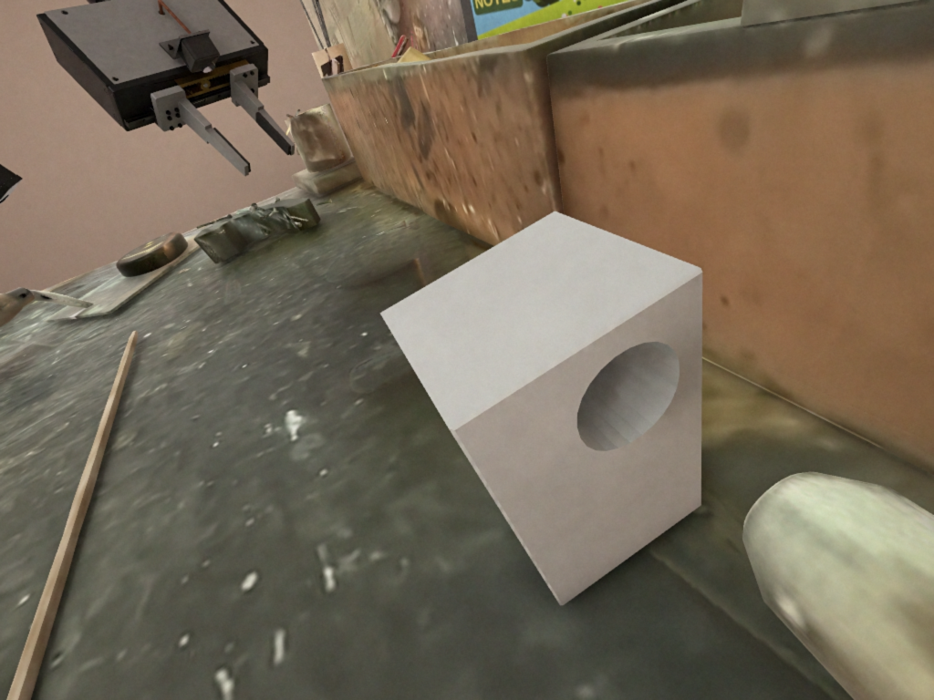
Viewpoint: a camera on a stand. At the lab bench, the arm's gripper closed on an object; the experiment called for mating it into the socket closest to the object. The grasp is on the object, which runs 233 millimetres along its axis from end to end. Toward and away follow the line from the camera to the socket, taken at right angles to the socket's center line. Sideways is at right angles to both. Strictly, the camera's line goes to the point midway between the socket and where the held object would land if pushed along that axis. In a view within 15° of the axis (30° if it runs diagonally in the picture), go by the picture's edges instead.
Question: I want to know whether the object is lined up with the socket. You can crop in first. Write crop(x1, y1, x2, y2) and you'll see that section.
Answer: crop(484, 200, 934, 650)
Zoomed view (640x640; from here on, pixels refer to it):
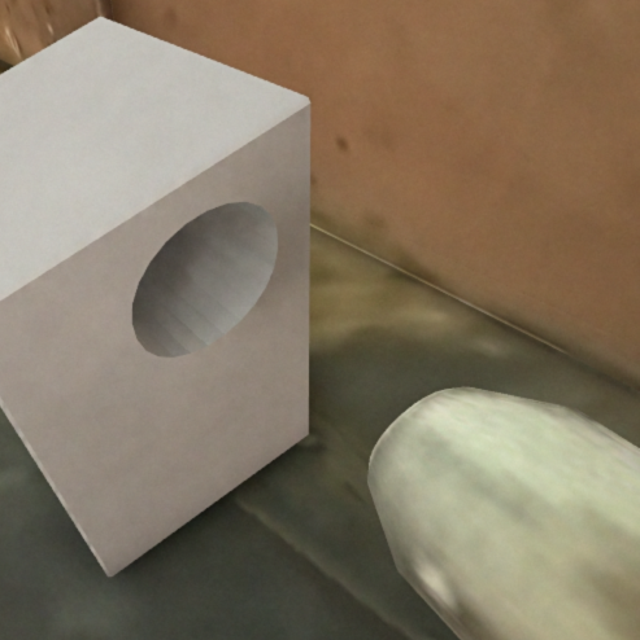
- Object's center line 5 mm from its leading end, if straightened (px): [470, 480]
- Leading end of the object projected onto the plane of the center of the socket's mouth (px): [201, 269]
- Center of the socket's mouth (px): [207, 284]
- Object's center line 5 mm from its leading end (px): [468, 481]
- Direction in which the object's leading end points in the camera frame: [-0.39, -0.50, 0.77]
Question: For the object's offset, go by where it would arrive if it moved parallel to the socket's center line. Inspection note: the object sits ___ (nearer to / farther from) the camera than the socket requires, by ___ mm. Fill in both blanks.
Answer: Nearer to, 3 mm
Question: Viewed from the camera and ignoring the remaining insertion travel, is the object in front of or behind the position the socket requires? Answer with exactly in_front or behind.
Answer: in_front
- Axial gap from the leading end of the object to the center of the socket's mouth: 2.6 cm
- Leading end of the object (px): [409, 433]
